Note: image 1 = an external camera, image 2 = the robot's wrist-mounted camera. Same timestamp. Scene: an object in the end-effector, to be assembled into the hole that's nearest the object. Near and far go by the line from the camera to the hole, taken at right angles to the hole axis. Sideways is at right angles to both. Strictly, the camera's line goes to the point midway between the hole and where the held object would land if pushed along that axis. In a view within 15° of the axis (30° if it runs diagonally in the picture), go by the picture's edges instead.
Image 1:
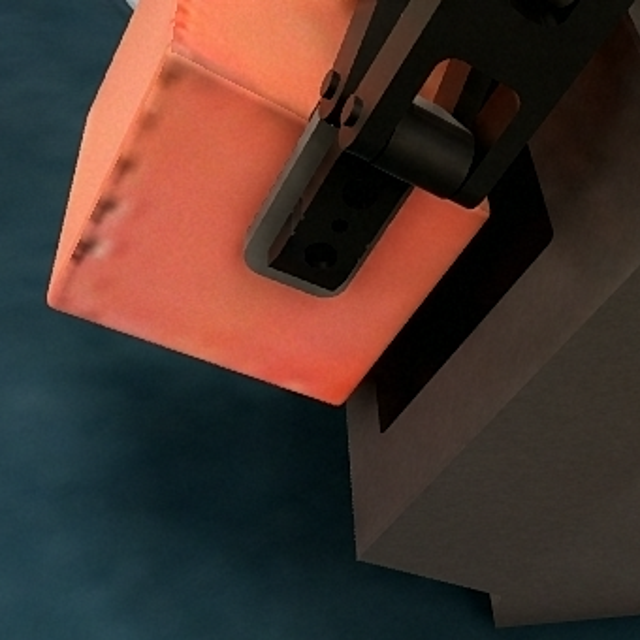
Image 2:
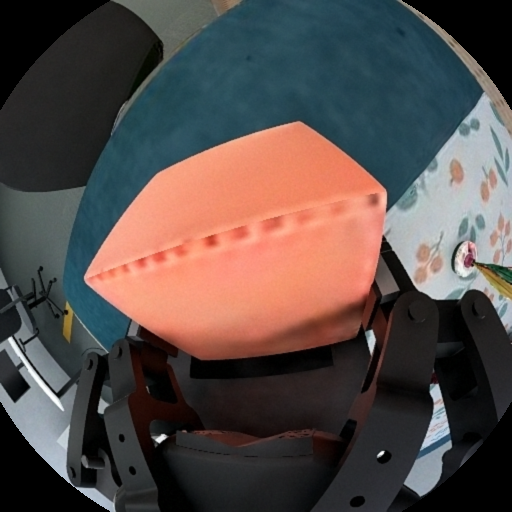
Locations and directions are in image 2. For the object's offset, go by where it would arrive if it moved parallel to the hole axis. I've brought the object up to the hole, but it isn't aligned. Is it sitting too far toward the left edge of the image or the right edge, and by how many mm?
The right edge, 13.0 mm
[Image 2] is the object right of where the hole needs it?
yes
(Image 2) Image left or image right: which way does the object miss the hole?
Image right
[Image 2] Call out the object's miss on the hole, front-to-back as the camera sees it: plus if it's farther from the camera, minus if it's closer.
+1.8 mm
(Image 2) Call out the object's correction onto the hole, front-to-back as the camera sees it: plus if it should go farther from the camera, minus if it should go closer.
-1.8 mm
